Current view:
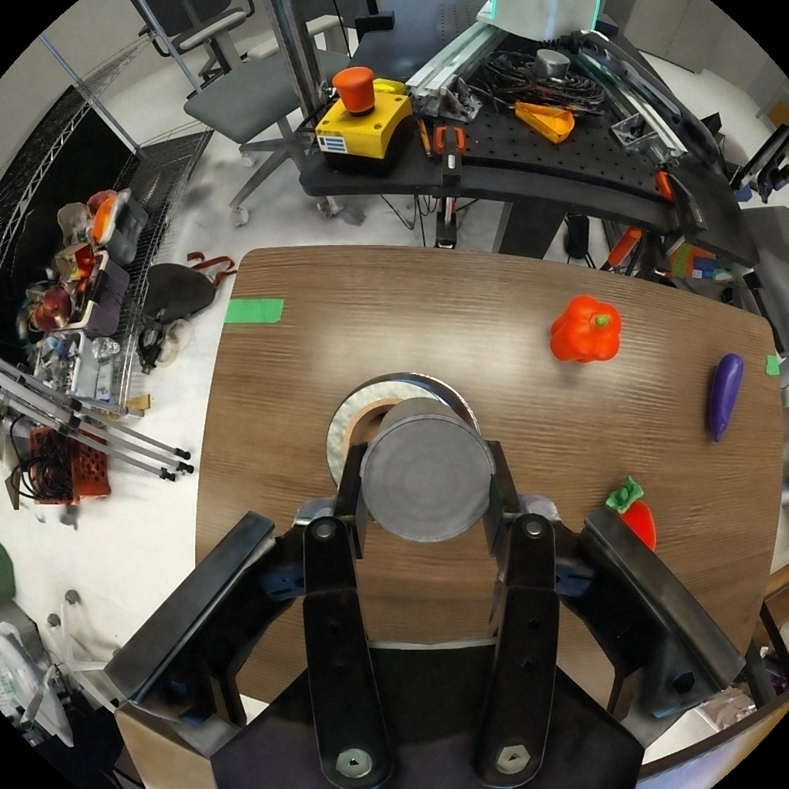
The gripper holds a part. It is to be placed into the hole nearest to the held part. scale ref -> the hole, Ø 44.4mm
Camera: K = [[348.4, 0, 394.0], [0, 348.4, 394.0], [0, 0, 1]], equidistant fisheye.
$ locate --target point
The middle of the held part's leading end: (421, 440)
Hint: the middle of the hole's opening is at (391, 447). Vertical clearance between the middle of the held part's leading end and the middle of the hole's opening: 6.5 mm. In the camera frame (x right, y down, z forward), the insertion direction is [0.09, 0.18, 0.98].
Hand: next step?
Tilt the part's rear end 3 degrees left and 14 degrees up in the image, pivoting on its leading end. Shift the part 14.8 mm left and 3.0 mm down in the image. Then push it straight in.
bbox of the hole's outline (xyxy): [349, 404, 435, 490]
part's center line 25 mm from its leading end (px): (423, 453)
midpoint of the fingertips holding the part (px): (425, 458)
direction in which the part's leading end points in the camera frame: [0.04, -0.07, 1.00]
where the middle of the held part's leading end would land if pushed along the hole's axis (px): (421, 441)
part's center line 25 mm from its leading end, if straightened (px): (420, 438)
